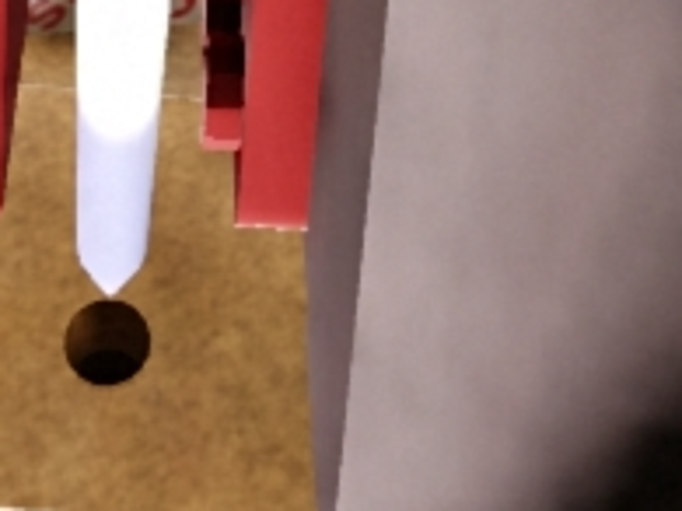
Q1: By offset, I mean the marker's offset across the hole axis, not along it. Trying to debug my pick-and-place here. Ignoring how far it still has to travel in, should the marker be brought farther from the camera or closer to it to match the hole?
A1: Closer
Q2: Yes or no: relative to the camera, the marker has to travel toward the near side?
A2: Yes
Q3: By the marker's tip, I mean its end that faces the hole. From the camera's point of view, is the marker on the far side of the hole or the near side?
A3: The far side
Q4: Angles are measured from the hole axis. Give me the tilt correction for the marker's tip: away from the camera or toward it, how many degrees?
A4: Toward the camera, 8°
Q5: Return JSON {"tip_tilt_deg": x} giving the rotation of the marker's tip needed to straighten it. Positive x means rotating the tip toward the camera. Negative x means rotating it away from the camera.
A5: {"tip_tilt_deg": 8}
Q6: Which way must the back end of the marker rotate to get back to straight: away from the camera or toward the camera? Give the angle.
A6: Away from the camera, 8°
